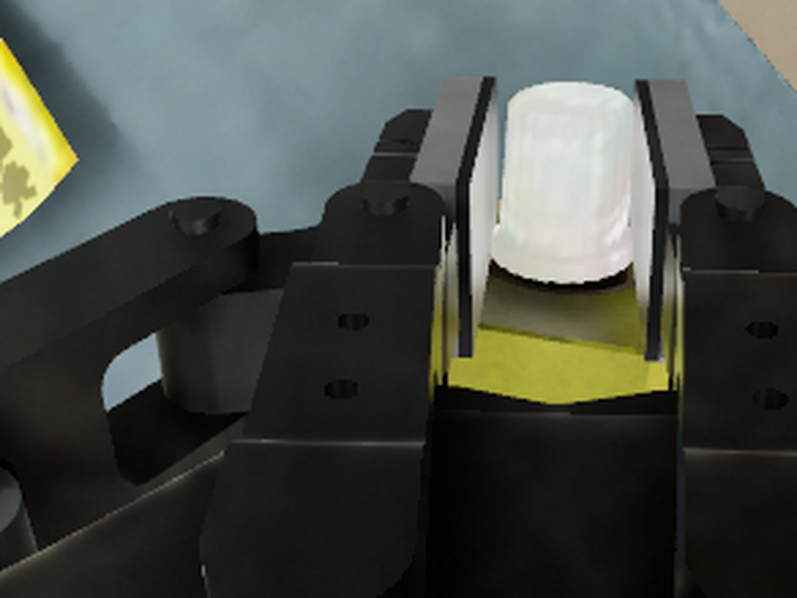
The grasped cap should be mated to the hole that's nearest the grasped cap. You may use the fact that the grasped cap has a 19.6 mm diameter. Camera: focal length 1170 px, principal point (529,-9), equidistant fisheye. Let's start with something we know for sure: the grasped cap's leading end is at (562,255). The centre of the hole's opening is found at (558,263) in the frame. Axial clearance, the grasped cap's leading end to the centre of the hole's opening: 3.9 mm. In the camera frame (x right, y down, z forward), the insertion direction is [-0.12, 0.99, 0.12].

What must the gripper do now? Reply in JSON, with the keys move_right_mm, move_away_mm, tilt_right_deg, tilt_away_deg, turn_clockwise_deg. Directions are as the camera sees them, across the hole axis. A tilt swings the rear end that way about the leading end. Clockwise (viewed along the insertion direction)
{"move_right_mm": -0.5, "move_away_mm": 7.6, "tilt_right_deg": 5, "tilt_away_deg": 5, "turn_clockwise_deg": 0}
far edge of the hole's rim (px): (561,239)
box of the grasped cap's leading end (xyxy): [488, 228, 635, 286]
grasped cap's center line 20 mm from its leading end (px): (566,115)
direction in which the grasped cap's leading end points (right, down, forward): [-0.02, 0.98, 0.19]
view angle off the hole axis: 70.2 deg
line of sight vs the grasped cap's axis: 66.1 deg
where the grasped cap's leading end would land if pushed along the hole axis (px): (558,282)
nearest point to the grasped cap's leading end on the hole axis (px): (561,237)
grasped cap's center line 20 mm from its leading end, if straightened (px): (580,113)
